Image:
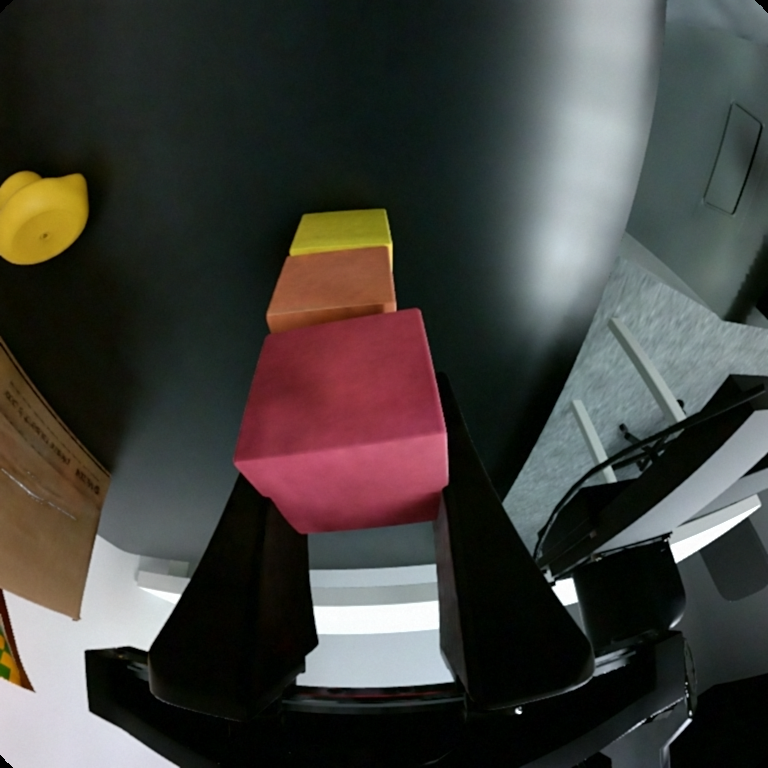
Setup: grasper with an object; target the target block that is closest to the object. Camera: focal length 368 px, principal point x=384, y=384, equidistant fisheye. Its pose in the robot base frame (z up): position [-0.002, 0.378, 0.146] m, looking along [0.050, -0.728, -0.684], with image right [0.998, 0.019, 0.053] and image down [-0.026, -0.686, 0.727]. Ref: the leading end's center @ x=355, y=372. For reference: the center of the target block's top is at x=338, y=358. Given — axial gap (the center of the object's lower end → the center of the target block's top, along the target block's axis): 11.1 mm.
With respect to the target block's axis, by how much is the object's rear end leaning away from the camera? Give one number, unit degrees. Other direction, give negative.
0
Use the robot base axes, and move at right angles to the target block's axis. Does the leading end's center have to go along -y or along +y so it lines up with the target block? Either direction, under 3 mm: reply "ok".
-y
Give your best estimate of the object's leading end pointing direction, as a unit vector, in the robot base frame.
[0.01, 0.00, -1.00]
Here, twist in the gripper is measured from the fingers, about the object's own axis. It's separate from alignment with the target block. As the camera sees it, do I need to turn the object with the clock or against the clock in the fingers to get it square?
with
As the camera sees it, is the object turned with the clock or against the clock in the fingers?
against
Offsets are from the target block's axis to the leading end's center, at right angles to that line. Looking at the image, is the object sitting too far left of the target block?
No
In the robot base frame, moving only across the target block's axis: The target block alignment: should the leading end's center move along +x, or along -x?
-x
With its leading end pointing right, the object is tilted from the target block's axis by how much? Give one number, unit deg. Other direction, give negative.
0
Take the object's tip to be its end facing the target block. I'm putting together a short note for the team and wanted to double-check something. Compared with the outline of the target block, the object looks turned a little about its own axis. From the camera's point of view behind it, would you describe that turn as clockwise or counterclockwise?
Counterclockwise
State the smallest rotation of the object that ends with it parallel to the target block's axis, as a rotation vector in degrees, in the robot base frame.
[0, 0, 0]
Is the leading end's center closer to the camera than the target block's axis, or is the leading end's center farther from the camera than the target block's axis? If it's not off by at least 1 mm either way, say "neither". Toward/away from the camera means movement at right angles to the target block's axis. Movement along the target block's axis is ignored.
Closer
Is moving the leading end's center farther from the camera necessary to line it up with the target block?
Yes
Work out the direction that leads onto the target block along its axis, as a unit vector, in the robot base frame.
[0.00, 0.00, -1.00]
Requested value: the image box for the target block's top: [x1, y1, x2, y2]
[263, 301, 401, 403]
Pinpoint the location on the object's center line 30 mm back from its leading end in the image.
x=355, y=477
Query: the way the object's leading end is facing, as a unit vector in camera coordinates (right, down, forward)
[-0.05, -0.72, 0.69]
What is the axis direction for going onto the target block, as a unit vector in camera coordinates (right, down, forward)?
[-0.05, -0.73, 0.68]
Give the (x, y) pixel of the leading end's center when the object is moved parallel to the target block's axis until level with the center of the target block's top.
x=355, y=344
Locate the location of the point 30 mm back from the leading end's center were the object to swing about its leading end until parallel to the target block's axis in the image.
x=356, y=477
